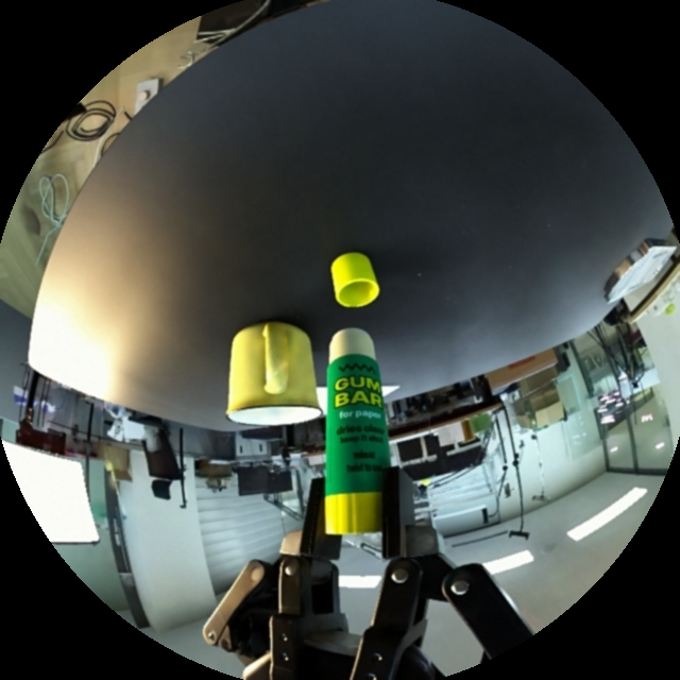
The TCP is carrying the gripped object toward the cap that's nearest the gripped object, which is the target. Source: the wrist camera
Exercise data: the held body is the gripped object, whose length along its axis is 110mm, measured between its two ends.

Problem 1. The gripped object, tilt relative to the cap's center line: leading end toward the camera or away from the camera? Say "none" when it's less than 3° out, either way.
away

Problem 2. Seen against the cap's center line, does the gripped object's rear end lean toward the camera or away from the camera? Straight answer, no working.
toward

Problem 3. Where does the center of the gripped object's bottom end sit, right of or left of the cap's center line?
left

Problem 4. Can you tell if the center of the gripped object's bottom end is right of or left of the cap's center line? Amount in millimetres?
left, 10.9 mm

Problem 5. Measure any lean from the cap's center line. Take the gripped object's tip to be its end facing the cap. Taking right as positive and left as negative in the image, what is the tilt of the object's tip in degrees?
4°

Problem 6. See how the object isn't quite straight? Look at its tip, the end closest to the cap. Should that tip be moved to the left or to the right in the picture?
Left
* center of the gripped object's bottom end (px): (351, 341)
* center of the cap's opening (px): (357, 293)
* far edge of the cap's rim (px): (359, 305)
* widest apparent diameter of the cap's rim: 38 px
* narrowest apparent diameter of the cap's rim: 24 px
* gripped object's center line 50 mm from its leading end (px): (355, 411)
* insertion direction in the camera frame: [-0.14, -0.87, 0.47]
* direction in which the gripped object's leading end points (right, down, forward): [-0.01, -0.71, 0.70]
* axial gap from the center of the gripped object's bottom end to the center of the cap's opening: 35.2 mm
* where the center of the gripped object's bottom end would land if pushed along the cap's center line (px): (343, 298)
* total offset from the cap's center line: 11.0 mm
